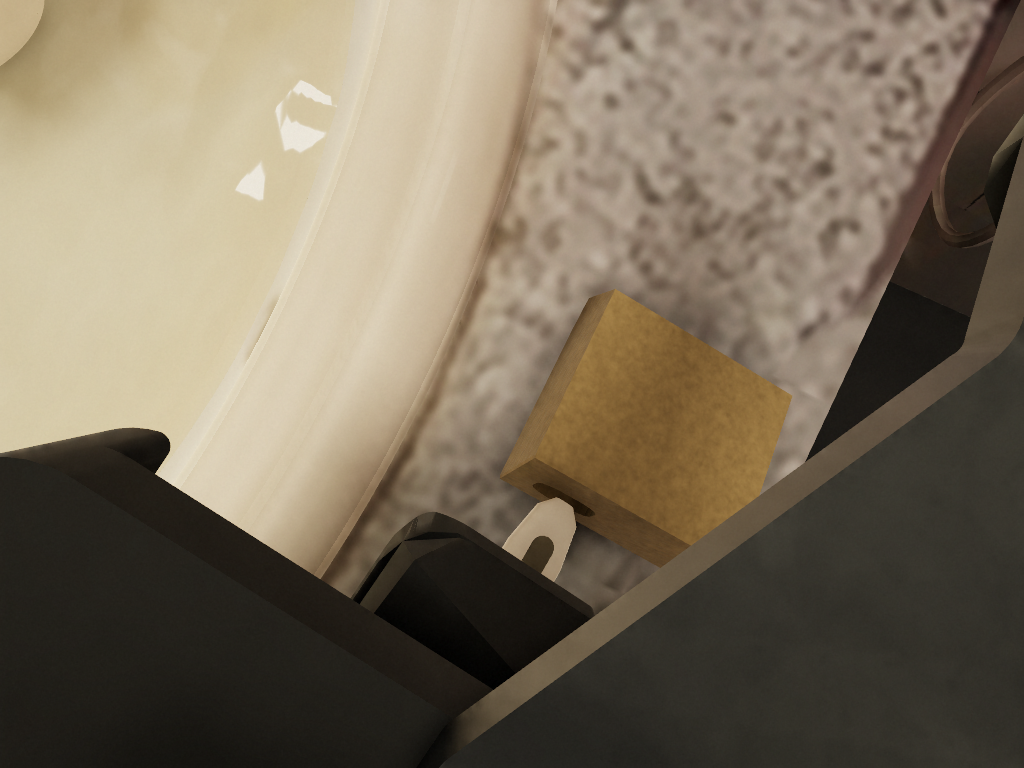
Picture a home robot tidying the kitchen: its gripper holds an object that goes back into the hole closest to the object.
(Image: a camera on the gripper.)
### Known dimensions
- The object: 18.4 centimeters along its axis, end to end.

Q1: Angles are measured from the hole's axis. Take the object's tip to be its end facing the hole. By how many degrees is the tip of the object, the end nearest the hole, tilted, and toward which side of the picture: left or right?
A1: 6.0° to the right
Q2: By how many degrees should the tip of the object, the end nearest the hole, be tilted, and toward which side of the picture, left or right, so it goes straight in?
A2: 6.0° to the left
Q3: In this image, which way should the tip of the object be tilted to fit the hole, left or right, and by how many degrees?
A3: Left, 6.0 degrees
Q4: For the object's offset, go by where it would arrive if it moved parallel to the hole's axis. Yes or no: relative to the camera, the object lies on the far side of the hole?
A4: No
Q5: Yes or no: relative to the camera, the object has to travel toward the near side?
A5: No
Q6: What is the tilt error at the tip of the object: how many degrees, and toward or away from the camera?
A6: 6.2° toward the camera
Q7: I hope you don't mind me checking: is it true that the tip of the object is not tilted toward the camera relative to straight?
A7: No
